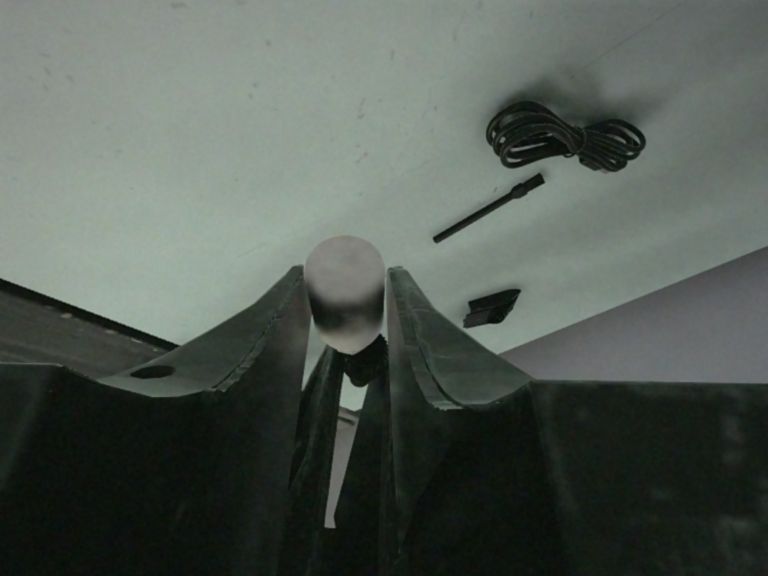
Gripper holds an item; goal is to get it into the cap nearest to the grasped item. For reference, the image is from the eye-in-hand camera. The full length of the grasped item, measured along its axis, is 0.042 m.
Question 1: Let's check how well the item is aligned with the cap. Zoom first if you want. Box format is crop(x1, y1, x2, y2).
crop(260, 220, 450, 410)
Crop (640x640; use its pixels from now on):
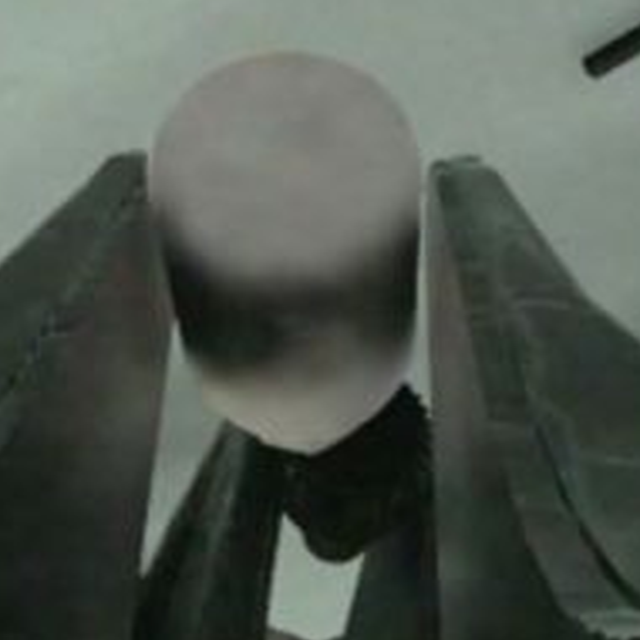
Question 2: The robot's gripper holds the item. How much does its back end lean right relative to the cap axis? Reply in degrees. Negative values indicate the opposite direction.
-5
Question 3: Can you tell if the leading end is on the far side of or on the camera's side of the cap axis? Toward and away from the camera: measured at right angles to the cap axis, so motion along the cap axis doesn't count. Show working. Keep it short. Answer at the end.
Leading end at [304, 394], cap at [355, 427]
Gap along the axis ≈ 9.4 mm
Pushed straight in, it lands at [297, 443]
Its miss has a component of 25.9 px towards the camera
Scale that way ≈ 9.01 px/mm
Offset = 25.9 / 9.01 = 2.9 mm
Answer: Camera's side
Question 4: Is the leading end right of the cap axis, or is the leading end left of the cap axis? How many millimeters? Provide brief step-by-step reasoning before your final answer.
Leading end at [304, 394], cap at [355, 427]
Gap along the axis ≈ 9.4 mm
Pushed straight in, it lands at [297, 443]
Its miss has a component of 54.6 px left
Scale that way ≈ 10.3 px/mm
Offset = 54.6 / 10.3 = 5.3 mm
Answer: 5.3 mm left
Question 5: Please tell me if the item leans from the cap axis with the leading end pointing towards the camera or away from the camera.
Away
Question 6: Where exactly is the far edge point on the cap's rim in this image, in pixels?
[364, 369]
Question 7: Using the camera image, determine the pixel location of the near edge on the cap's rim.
[346, 487]
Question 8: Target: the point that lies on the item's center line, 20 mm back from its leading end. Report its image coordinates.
[296, 292]
